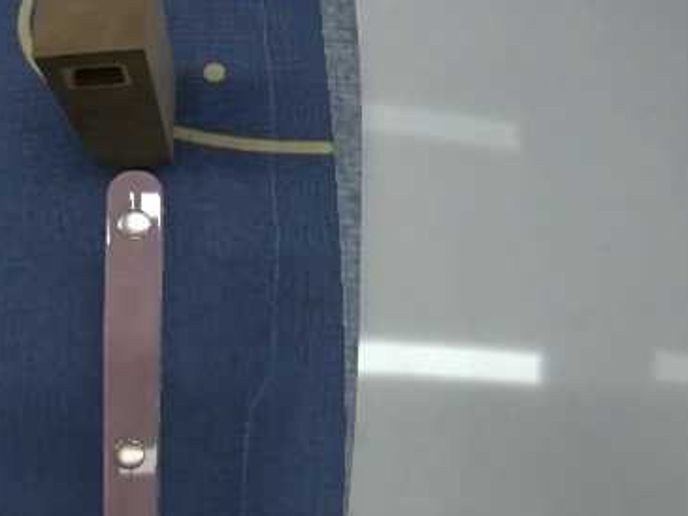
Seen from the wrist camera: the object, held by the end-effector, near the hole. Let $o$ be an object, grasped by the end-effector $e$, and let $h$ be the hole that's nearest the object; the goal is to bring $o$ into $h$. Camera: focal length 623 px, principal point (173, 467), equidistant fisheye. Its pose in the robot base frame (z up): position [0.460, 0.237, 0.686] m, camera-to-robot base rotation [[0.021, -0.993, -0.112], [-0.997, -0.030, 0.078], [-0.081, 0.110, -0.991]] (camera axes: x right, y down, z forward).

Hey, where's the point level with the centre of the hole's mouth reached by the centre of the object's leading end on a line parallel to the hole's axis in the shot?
(139, 71)
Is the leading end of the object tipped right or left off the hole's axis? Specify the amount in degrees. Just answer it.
1 degree left
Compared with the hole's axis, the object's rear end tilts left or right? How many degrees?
1 degree right
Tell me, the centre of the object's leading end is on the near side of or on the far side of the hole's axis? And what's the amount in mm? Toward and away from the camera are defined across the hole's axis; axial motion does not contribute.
3 mm to the near side
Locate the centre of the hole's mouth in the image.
(96, 76)
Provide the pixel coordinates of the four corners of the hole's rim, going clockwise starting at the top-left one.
(64, 70), (120, 65), (126, 83), (73, 87)
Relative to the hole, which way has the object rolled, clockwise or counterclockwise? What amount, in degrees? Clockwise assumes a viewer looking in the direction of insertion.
5 degrees clockwise
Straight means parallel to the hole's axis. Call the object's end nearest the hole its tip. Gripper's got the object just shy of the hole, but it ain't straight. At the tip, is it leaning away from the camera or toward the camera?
Toward
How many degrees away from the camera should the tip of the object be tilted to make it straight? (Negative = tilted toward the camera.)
7°
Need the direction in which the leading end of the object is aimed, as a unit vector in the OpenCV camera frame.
[0.02, -0.97, -0.23]
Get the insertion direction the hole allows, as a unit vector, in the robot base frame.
[1.00, 0.00, 0.00]
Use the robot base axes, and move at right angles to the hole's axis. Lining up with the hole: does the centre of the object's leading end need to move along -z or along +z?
-z
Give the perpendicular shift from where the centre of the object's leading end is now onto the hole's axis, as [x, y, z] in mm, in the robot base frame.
[0.0, 9.9, -1.5]
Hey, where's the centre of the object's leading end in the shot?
(136, 174)
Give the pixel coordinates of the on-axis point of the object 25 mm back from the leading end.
(134, 291)
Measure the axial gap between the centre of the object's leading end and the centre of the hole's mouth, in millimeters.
25
